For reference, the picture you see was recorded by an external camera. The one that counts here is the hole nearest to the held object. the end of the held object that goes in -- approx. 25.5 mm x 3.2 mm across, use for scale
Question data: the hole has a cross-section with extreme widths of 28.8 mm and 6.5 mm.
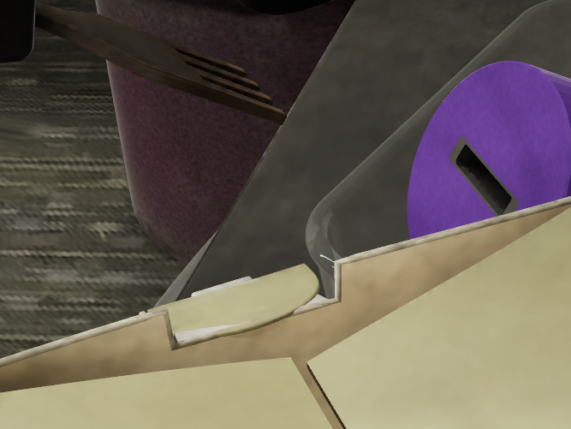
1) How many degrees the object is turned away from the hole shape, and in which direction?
3° counterclockwise

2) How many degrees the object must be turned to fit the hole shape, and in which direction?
3° clockwise

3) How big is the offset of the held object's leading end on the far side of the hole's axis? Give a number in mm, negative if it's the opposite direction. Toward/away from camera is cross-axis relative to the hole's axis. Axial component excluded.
-7.1

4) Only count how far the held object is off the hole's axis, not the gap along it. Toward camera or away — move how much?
7.1 mm away from the camera.

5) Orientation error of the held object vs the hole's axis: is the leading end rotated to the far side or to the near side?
far side

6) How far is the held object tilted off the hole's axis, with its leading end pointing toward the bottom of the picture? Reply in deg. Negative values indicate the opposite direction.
3

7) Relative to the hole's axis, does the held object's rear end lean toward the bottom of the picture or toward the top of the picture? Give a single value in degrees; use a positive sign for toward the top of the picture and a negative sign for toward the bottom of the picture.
3

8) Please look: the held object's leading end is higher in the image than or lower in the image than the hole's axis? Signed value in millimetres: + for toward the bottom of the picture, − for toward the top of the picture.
-5.0

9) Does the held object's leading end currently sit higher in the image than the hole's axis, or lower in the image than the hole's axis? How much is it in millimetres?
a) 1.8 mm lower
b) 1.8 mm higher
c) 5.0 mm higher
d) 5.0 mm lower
c
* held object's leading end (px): (262,96)
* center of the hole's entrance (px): (482,179)
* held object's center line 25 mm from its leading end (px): (179,67)
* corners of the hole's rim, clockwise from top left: (465,143), (512,198), (500,217), (454,162)
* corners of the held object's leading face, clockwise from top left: (244,68), (287,115), (281,126), (238,78)
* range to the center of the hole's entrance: 39.8 cm
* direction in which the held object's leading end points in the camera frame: [0.72, 0.17, 0.67]
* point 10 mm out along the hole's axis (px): (455,172)
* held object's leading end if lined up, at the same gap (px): (243,112)
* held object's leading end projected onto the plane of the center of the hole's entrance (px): (503,166)
